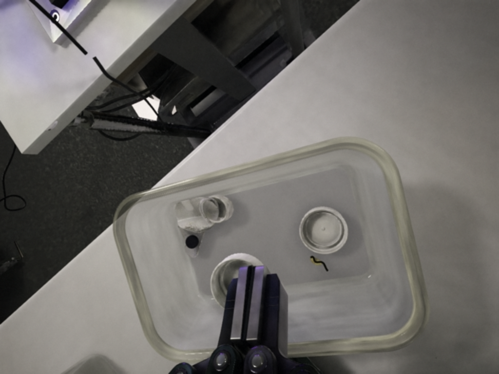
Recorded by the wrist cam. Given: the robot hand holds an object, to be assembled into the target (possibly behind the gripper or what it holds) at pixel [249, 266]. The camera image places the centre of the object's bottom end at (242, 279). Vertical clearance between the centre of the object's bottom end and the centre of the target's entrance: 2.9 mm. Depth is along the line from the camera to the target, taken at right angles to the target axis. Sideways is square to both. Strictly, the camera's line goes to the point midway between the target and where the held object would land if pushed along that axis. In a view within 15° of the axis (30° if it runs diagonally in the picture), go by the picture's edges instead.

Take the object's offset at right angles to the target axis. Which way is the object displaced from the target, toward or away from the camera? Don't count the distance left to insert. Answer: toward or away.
away
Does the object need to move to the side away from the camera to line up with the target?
No
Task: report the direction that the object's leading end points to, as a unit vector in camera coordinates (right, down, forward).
[0.23, -0.07, 0.97]
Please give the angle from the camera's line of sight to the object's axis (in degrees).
27 degrees
